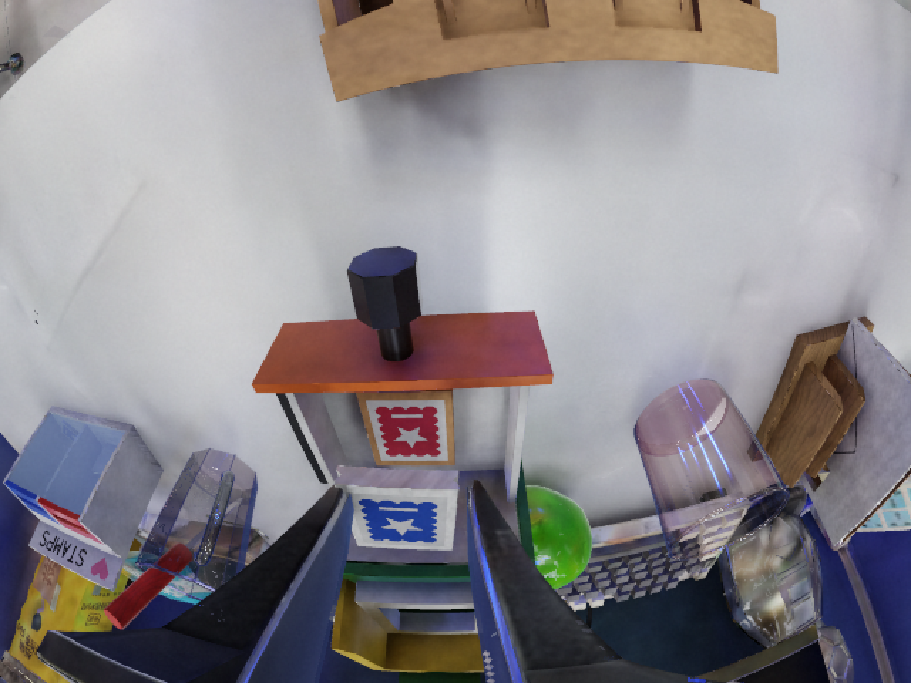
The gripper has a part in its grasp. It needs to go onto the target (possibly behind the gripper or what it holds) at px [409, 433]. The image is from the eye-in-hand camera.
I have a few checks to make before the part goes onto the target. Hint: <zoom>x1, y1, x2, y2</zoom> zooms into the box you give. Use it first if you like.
<zoom>250, 280, 530, 560</zoom>
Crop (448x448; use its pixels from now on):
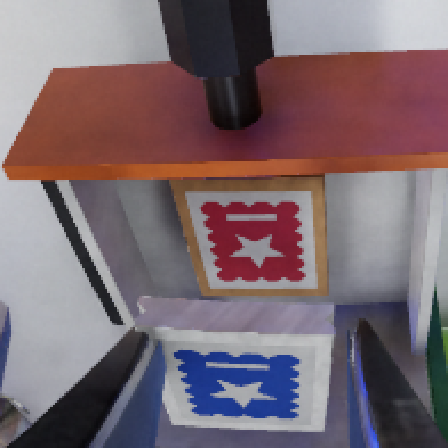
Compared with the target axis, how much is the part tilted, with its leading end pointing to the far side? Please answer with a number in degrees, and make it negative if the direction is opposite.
-1
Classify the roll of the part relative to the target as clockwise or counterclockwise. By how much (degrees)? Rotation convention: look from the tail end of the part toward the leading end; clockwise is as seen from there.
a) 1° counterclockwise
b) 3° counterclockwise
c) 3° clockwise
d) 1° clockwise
c
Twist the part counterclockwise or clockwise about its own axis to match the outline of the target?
Counterclockwise
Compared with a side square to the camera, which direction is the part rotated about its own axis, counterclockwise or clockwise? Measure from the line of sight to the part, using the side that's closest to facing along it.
Counterclockwise
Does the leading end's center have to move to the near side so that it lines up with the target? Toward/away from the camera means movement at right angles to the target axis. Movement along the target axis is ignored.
No
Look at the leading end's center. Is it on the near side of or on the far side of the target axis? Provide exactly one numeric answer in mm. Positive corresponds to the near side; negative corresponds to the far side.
5
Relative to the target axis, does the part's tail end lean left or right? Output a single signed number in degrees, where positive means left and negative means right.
0
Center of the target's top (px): [254, 244]
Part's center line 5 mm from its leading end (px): [241, 383]
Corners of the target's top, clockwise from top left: [168, 178], [324, 177], [326, 297], [199, 296]
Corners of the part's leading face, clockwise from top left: [139, 295], [334, 303], [323, 406], [175, 399]
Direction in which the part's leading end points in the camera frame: [-0.02, -0.63, 0.78]
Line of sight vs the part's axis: 63°
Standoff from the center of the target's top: 32 mm
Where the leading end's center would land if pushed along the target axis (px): [254, 230]
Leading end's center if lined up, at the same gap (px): [243, 372]
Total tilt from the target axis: 1°
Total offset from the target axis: 5 mm
